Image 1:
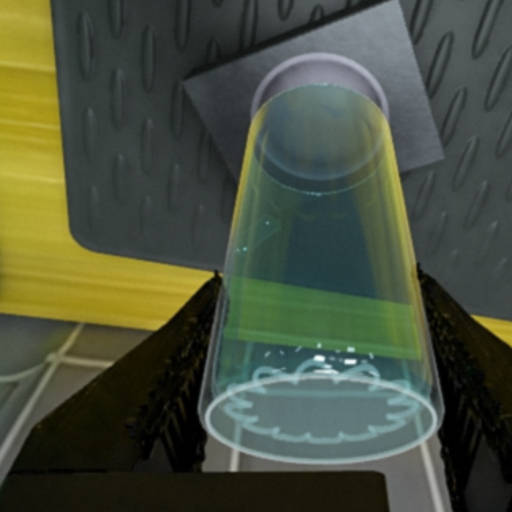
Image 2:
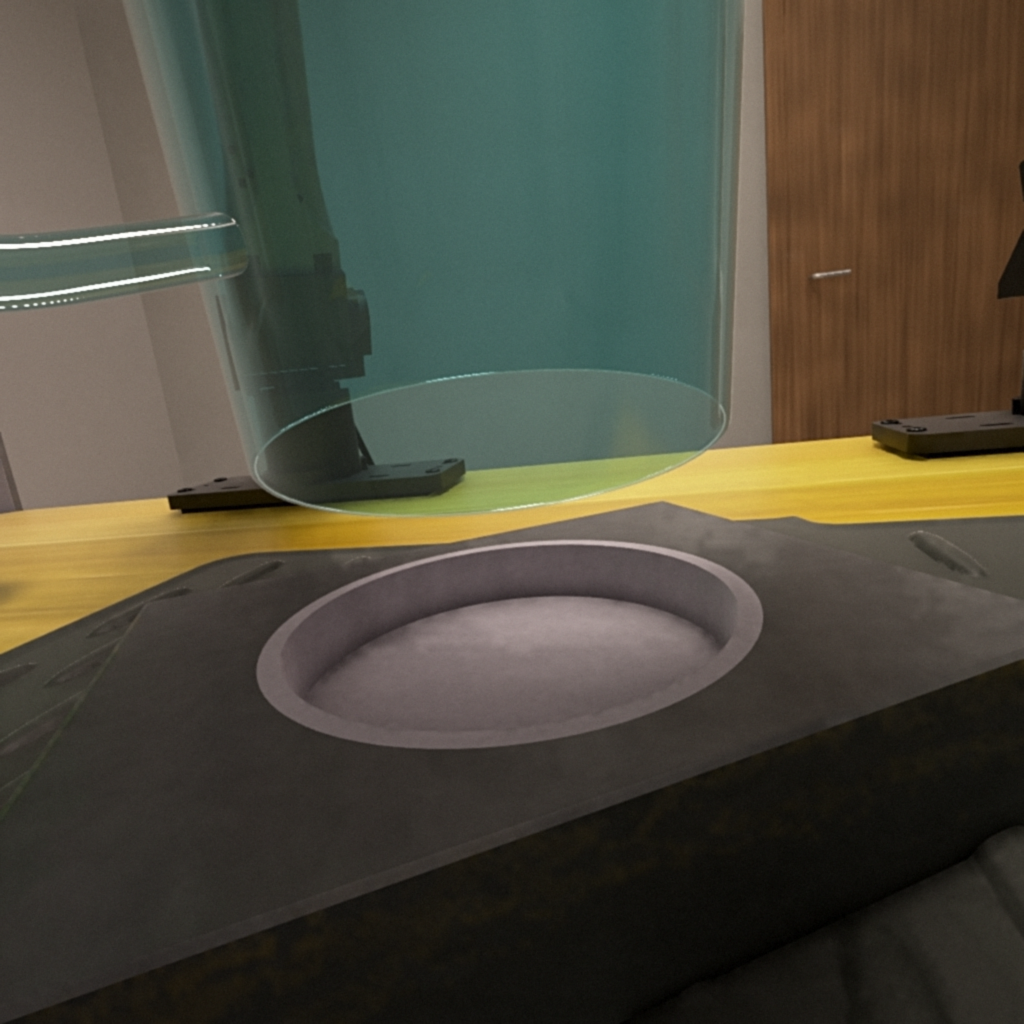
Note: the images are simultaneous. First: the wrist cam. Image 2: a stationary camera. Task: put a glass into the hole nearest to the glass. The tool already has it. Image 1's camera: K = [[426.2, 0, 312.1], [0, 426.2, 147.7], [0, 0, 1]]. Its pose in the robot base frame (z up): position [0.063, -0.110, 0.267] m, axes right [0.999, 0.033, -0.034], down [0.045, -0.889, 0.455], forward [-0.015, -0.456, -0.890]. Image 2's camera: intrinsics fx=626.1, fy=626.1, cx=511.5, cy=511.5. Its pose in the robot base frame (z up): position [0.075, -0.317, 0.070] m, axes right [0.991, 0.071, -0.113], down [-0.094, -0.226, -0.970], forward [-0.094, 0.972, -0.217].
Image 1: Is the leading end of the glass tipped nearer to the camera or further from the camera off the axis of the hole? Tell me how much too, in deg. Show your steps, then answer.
Leading end at (319, 144)
50 mm back along its center line: (319, 213)
If it were straight, that would be at (317, 195)
The difference has a component of 18.8 px further from the camera
At about 1.88 px/mm, that's 18.8 / 1.88 = 10.0 mm
Its tail end leans asin(10.0 / 50) = 12° that way, so its leading end points nearer to the camera
=> nearer, 12 degrees

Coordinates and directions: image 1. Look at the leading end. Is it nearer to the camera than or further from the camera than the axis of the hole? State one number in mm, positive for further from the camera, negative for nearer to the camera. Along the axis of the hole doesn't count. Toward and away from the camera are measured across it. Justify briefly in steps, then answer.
Image 1: leading end at (319, 144), hole at (319, 121)
Image 2: leading end at (489, 421), hole at (507, 607)
Let g be the gap along the axis, d the offset away from image 1's camera, and s the offset to the right in image 1
s ≈ 0.6 mm
In image 1 it looks 12.3 mm out along the axis: 0.4 g + 0.92 d = 12.3
In image 2 it looks 30.7 mm out along the axis: 0.93 g - 0.36 d - 0.04 s = 30.7
Solving: g = 32.7 mm, d = -0.9 mm
=> -0.9
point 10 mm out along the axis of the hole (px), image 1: (319, 127)
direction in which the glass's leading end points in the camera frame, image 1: [0.01, -0.63, 0.78]
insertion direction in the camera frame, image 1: [0.03, -0.46, 0.89]
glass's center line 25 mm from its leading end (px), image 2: (471, 260)
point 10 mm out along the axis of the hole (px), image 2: (501, 553)
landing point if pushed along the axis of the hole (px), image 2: (511, 605)
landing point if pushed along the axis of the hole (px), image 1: (320, 120)

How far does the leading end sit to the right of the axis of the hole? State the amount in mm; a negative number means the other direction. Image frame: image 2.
0.7

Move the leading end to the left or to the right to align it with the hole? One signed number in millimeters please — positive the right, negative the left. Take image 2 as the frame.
-0.7
